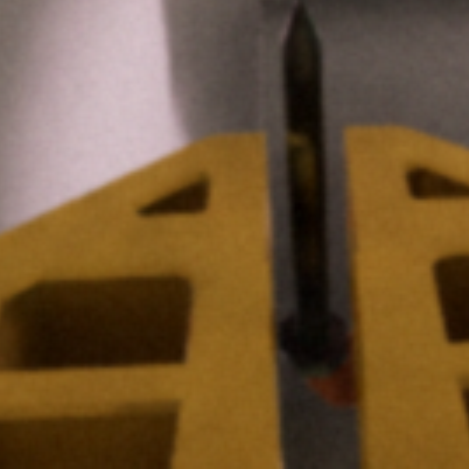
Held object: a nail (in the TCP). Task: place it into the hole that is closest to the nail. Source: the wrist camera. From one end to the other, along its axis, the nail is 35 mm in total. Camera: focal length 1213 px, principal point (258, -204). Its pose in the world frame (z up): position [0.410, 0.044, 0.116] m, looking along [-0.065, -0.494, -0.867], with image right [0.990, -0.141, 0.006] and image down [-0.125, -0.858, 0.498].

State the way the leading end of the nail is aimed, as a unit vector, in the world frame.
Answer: [-0.09, -0.99, 0.07]
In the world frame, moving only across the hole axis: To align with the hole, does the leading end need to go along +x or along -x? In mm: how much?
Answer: +x, 2.7 mm
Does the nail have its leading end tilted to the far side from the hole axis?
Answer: no
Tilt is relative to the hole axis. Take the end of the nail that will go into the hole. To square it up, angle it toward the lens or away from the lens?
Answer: Away from the lens
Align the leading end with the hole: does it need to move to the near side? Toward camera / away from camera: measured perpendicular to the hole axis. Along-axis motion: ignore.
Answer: no
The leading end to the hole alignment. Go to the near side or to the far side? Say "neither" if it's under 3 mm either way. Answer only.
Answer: neither
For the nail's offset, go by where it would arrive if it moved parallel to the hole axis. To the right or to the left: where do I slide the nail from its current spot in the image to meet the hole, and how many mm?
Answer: To the right, 2.7 mm
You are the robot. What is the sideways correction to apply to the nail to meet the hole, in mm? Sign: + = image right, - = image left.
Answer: +2.7 mm
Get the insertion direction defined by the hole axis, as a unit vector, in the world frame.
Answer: [-0.07, -1.00, 0.00]
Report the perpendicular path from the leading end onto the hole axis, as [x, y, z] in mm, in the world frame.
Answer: [2.7, -0.2, -1.9]
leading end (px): (313, 347)
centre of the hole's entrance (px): (347, 368)
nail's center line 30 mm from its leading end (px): (301, 51)
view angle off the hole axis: 35 degrees
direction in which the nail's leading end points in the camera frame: [0.05, 0.90, 0.44]
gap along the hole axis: 5.6 mm
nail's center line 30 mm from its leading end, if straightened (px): (292, 71)
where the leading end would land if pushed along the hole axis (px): (316, 390)
